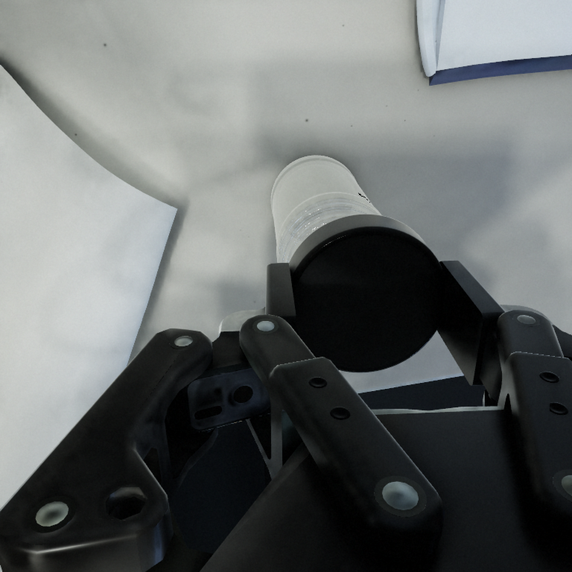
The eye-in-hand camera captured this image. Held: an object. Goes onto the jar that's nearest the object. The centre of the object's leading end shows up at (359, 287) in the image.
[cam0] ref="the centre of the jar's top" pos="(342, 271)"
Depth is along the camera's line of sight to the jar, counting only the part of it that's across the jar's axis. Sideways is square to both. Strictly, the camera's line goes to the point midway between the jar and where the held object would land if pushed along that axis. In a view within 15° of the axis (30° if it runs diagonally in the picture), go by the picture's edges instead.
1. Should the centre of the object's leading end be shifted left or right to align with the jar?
left
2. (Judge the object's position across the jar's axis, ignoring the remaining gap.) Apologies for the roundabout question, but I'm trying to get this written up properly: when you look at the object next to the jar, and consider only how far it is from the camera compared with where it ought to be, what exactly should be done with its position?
Move it farther from the camera
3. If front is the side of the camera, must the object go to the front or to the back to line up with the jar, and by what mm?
To the back, 5.8 mm.
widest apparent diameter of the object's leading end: 155 px
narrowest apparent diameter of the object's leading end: 137 px
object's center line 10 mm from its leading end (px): (365, 301)
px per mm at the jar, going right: 2.7
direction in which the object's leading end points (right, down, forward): [-0.05, -0.42, 0.91]
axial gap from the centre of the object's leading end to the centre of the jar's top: 2.85 cm
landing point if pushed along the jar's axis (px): (345, 254)
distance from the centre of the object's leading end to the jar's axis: 0.68 cm
